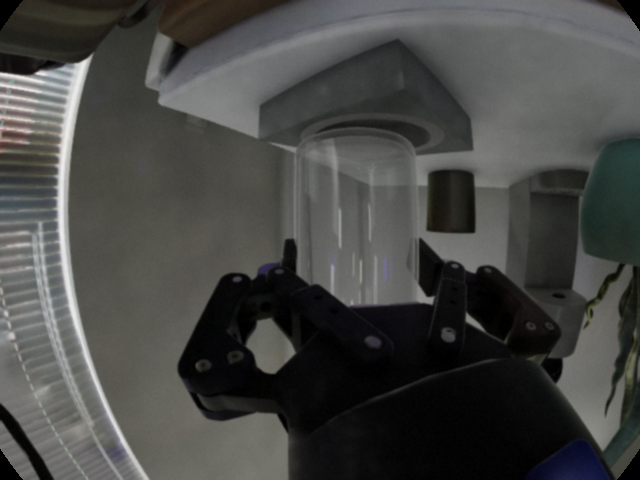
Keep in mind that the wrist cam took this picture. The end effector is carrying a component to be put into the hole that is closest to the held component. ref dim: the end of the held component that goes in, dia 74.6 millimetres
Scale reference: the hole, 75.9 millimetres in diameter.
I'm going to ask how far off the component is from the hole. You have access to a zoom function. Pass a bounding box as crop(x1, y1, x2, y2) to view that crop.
crop(200, 60, 510, 370)
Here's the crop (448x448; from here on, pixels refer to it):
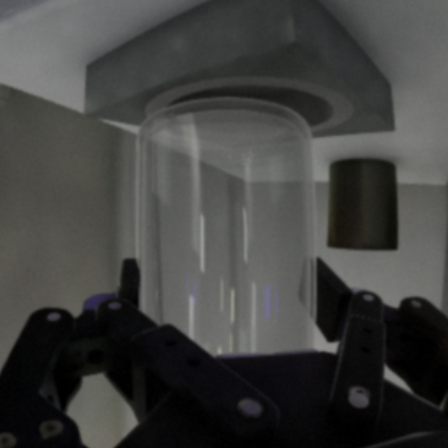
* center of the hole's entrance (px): (249, 114)
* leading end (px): (223, 125)
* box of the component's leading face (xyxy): [143, 94, 303, 146]
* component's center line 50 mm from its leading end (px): (226, 240)
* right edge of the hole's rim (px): (331, 116)
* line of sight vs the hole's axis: 73.8°
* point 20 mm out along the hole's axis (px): (250, 157)
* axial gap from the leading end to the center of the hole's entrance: 7 mm
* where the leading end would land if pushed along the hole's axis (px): (223, 110)

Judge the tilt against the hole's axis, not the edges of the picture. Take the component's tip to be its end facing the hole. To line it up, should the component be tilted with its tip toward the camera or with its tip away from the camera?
Tilt it 4.1° with its tip toward the camera.

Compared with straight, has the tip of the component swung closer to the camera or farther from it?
farther

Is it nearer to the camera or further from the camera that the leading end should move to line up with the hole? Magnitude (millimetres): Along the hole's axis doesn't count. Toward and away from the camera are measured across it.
Can't tell exactly from this view: probably between 3 mm further and 14 mm further. I'd look again from closer, or from another side.

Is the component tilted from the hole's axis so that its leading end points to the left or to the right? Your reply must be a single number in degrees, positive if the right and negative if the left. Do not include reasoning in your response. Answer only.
-1.1
